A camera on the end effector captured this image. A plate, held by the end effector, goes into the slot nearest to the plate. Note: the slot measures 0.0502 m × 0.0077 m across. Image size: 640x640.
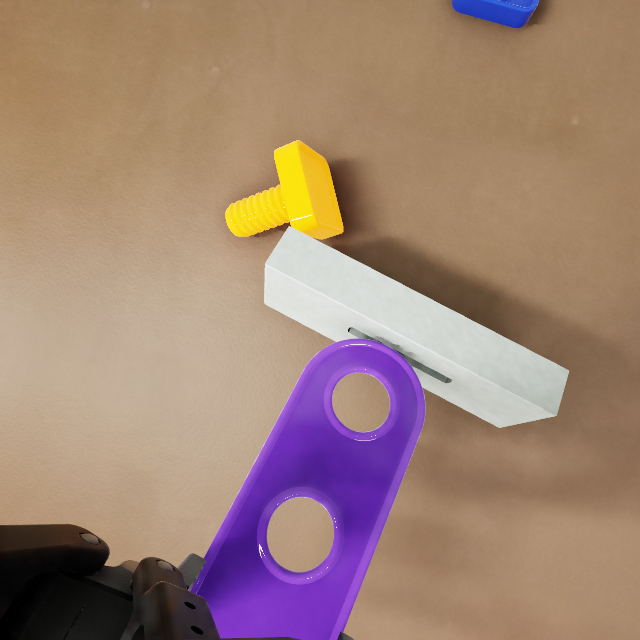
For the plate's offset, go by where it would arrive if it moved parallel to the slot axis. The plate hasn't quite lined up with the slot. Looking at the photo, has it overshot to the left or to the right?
It has overshot to the left.
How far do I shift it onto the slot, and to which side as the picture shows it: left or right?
6 mm to the right
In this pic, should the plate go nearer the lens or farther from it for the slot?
Farther
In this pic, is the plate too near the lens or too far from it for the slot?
Too near
